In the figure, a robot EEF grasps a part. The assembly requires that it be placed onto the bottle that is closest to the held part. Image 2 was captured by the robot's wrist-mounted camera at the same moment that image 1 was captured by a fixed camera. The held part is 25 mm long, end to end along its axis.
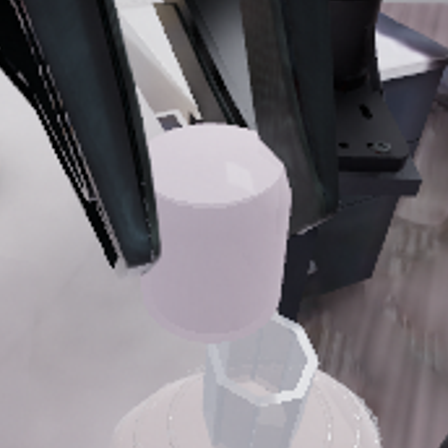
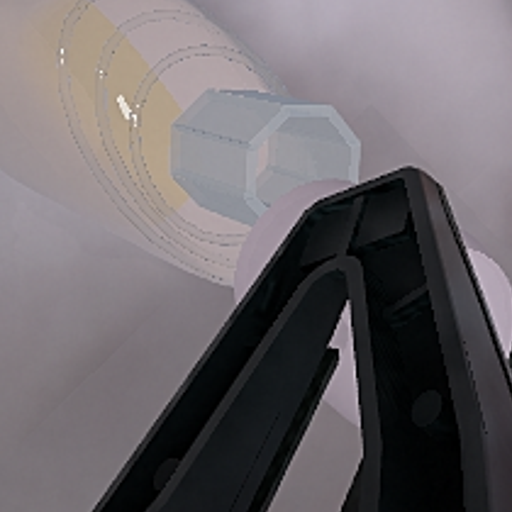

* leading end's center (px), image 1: x=210, y=285
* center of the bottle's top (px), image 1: x=262, y=352
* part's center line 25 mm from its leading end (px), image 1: x=208, y=145
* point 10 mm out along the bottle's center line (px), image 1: x=269, y=311
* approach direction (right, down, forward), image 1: [0.00, 0.80, 0.60]
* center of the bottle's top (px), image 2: x=304, y=170
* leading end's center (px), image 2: x=320, y=269
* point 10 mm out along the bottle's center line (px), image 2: x=352, y=183
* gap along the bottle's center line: 7.1 mm
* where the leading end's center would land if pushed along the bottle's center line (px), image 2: x=287, y=256
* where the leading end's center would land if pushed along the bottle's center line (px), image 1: x=208, y=314
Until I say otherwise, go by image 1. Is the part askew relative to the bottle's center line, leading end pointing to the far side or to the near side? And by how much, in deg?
near side, 4°
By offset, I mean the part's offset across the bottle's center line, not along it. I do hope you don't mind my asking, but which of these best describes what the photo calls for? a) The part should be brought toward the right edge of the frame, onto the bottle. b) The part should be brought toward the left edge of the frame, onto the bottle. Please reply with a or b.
a
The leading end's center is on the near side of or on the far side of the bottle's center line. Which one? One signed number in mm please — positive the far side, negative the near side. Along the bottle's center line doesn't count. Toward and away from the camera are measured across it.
5.3
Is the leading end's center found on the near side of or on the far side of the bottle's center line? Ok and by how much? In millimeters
far side, 5.3 mm
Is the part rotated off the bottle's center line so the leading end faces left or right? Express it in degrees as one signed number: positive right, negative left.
4
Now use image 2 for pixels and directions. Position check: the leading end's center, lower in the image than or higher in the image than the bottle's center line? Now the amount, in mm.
lower, 10.1 mm
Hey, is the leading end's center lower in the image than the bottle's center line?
yes
